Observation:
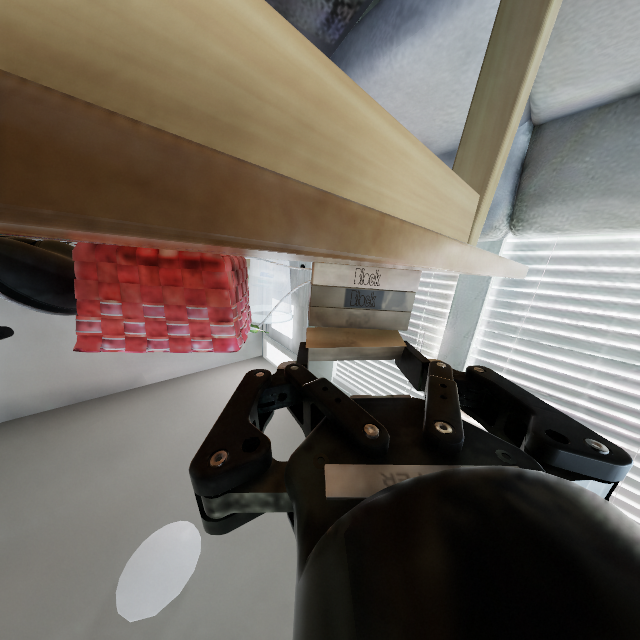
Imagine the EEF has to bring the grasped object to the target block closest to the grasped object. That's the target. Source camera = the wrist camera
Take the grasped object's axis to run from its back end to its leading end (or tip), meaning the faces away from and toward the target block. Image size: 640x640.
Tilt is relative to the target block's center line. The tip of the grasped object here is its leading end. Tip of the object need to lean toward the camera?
No
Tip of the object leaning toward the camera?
Yes
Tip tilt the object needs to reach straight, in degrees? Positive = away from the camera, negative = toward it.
+21°
